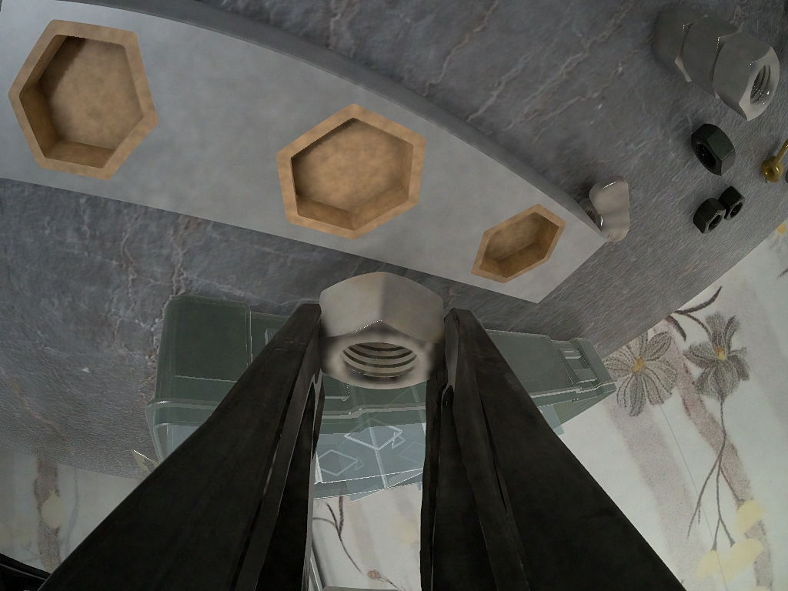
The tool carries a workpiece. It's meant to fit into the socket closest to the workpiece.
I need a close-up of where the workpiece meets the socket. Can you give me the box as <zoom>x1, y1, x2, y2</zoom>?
<zoom>170, 110, 520, 460</zoom>
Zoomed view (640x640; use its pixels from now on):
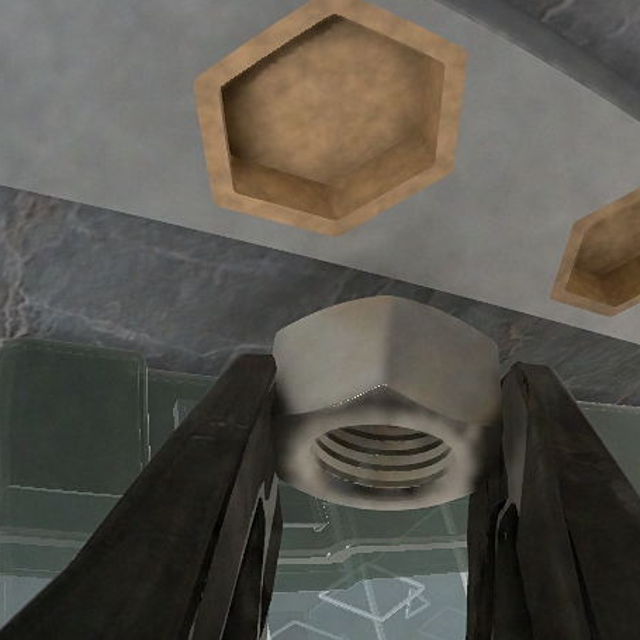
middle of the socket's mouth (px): (334, 128)
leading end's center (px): (385, 365)
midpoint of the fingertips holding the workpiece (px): (383, 406)
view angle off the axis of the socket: 35°
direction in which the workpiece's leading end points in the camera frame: [0.02, -0.79, 0.62]
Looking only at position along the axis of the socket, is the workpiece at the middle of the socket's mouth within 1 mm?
no
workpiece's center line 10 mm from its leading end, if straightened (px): (407, 440)
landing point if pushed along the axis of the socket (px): (349, 238)
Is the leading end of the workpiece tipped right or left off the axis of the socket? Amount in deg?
16° right
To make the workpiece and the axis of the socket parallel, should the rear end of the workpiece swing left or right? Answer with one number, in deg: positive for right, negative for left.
+16
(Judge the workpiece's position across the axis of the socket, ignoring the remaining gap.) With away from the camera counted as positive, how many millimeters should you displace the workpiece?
-17.9 mm
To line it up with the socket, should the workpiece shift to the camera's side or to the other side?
the camera's side
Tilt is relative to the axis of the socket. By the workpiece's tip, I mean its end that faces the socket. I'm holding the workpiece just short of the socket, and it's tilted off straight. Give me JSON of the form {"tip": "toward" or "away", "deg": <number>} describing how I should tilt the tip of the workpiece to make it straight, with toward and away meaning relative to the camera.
{"tip": "toward", "deg": 4}
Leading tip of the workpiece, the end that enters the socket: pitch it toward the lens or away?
Toward the lens
